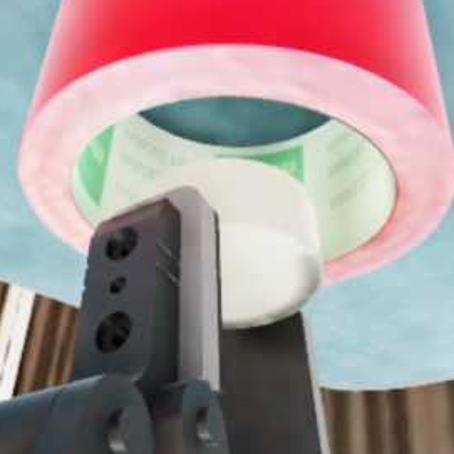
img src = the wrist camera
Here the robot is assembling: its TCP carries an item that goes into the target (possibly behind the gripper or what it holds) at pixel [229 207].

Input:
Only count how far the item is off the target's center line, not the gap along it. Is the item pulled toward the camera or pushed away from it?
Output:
pulled
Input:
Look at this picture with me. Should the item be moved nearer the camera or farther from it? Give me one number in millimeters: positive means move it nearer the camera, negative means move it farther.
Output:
-3 mm
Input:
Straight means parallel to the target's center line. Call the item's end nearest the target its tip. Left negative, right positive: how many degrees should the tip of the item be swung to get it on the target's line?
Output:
3°
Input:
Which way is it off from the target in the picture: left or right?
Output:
Left
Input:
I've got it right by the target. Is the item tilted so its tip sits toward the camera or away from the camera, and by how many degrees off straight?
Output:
Tip away from the camera, 7°
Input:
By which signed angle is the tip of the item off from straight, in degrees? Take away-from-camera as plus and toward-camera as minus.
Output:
+7°
